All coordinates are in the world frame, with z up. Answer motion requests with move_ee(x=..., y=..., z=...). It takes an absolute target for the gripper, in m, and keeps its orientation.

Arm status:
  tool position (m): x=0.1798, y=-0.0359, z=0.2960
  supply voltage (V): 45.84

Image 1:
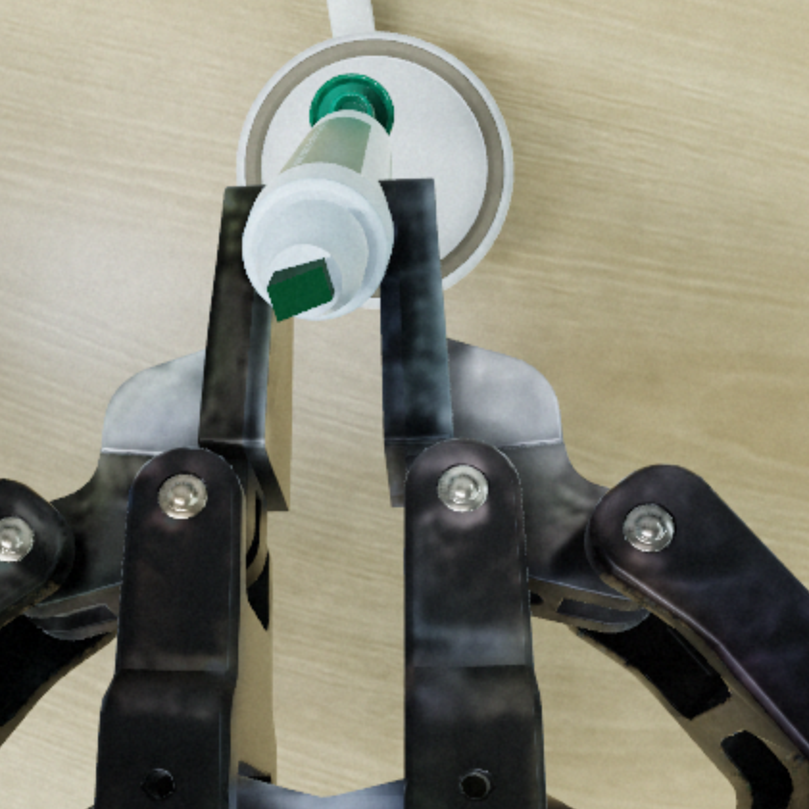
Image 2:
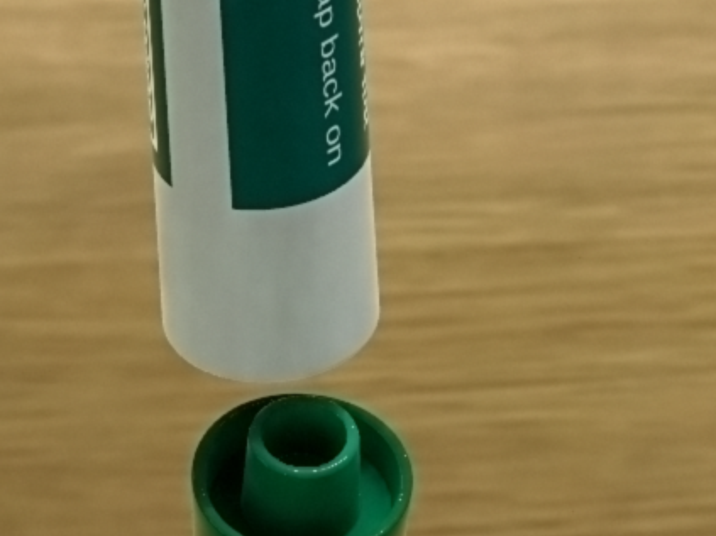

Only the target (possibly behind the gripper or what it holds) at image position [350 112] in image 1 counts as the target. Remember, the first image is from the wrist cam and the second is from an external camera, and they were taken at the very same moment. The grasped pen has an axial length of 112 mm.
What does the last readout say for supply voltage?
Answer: 45.84 V
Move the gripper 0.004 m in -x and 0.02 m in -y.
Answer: move_ee(x=0.1758, y=-0.0559, z=0.2960)
